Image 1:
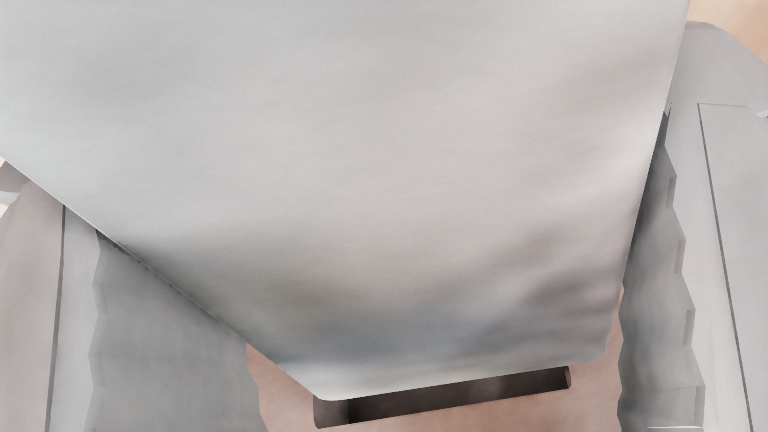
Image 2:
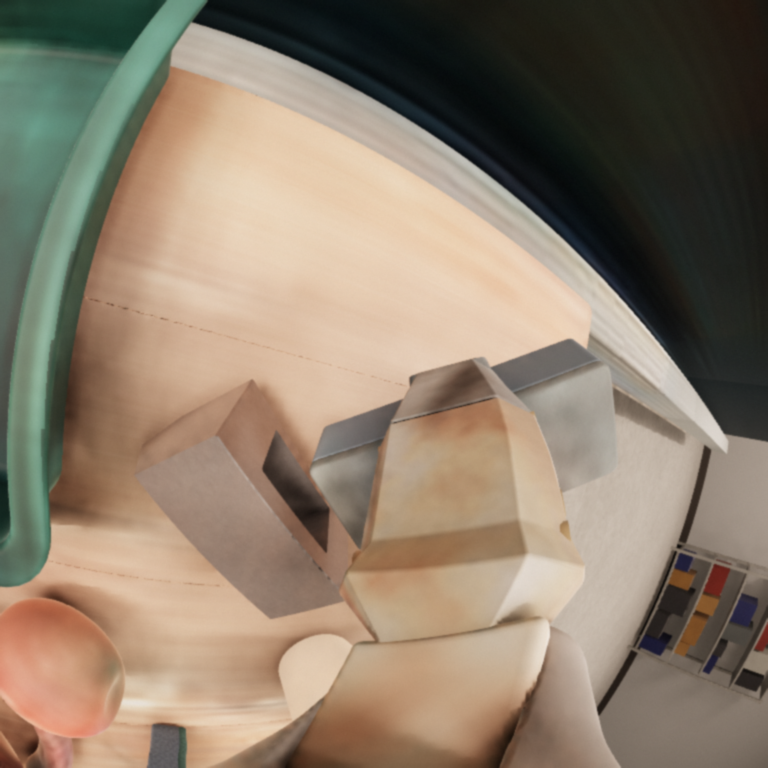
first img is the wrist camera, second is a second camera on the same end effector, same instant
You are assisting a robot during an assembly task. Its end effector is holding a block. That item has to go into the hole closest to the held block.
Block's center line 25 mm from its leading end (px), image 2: (390, 477)
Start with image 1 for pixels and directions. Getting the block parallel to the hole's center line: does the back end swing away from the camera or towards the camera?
Away
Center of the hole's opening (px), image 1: (430, 332)
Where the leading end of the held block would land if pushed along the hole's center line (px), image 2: (307, 504)
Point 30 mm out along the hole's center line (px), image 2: (357, 469)
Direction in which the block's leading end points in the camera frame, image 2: [-0.92, 0.33, 0.19]
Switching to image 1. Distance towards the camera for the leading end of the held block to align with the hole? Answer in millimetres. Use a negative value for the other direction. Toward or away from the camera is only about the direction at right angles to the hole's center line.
-3.2
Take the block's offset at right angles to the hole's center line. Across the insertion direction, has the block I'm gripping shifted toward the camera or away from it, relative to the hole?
It has shifted toward the camera.
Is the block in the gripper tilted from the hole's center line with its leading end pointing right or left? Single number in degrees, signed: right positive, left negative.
0
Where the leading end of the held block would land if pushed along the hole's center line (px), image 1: (462, 333)
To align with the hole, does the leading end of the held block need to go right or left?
Left
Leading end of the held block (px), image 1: (448, 298)
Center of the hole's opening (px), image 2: (300, 492)
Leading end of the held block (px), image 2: (340, 491)
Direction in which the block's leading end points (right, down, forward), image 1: [0.19, 0.42, 0.89]
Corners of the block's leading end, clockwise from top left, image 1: (316, 244), (563, 200), (601, 362), (327, 403)
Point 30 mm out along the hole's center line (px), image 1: (400, 268)
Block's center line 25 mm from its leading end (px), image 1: (431, 250)
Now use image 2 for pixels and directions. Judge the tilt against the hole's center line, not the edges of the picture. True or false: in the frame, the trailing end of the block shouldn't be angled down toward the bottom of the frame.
True
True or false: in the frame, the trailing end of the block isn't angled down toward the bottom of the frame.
False
